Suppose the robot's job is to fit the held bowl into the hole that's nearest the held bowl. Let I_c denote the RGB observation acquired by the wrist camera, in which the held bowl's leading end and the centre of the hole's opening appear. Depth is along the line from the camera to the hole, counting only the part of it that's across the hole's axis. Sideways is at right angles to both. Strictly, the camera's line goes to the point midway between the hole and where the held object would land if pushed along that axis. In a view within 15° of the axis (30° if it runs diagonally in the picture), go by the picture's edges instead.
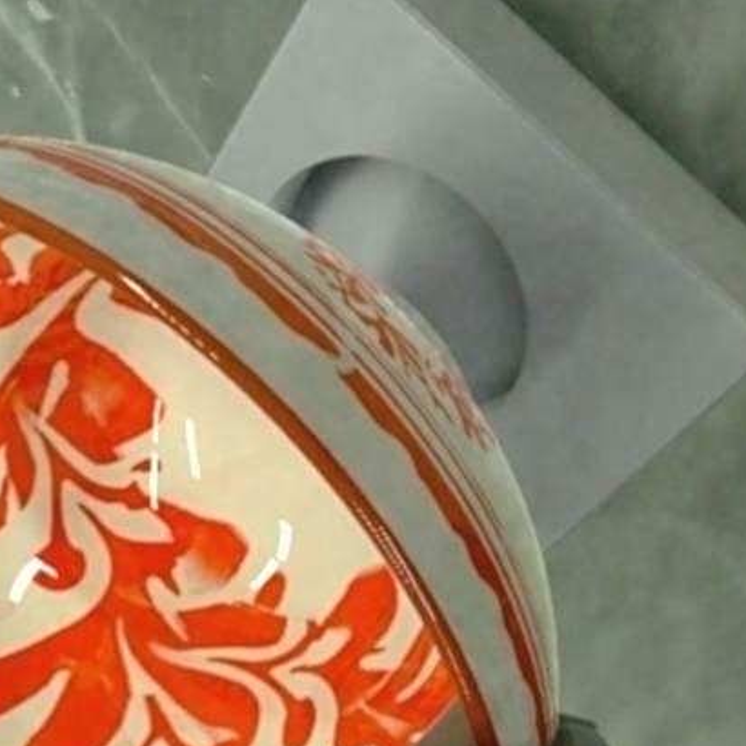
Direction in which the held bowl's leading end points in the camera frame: [0.47, -0.51, 0.73]
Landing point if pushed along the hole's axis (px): [452, 293]
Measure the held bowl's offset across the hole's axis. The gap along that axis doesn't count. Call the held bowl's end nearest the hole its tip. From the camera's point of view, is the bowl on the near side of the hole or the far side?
The near side.
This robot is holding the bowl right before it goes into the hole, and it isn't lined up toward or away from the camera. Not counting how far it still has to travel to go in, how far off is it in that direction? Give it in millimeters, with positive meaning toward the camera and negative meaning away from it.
+12.5 mm
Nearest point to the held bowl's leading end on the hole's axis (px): [257, 417]
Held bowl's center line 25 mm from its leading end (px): [233, 496]
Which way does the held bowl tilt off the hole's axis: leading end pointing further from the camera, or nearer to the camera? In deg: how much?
Nearer, 3 degrees
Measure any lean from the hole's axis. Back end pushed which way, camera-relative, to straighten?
Toward the camera.
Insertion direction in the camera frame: [0.43, -0.50, 0.76]
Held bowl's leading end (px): [333, 406]
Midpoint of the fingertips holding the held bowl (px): [525, 698]
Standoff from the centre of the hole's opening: 41.8 mm
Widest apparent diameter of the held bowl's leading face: 333 px
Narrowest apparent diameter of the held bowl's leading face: 239 px
